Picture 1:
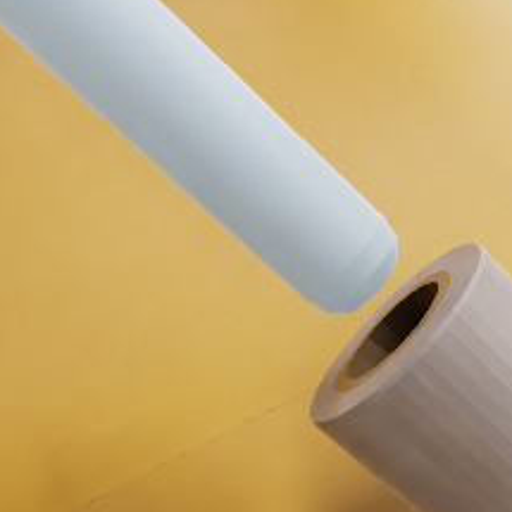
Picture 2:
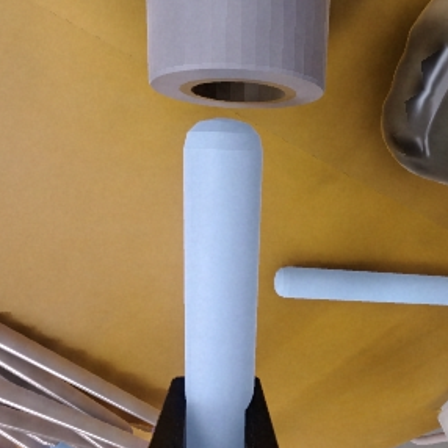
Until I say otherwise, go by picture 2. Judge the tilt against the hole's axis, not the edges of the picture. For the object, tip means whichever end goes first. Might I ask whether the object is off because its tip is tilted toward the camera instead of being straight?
Yes
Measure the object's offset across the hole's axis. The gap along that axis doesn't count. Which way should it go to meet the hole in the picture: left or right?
Right
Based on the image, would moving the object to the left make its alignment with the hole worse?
Yes
